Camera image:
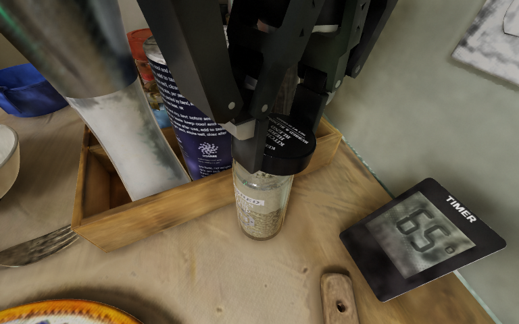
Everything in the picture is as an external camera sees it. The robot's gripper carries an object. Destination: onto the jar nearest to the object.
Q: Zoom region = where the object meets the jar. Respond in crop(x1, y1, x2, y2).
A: crop(210, 80, 350, 220)
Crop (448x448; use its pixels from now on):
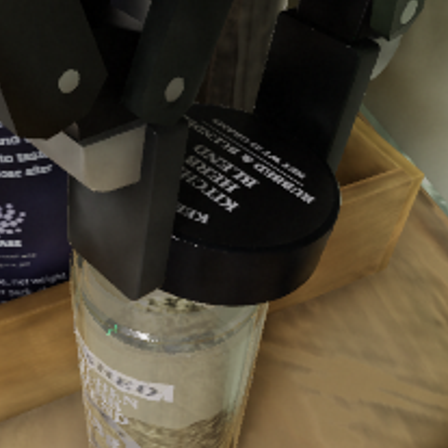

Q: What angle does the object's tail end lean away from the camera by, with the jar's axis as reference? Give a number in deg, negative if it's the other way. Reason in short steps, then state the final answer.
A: If it were straight, the object would be seen about 47° from end-on
It's seen about 50° from end-on
Its tail end leans 50 - 47 = 3° away from the camera, so its lower end points toward the camera
Final answer: 3
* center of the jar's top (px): (172, 238)
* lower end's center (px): (209, 220)
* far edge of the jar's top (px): (179, 174)
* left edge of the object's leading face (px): (96, 200)
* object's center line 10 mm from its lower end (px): (219, 184)
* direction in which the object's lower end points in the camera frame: [-0.15, 0.70, 0.70]
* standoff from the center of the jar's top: 5.4 mm
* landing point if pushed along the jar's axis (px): (207, 238)
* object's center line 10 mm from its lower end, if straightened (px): (213, 185)
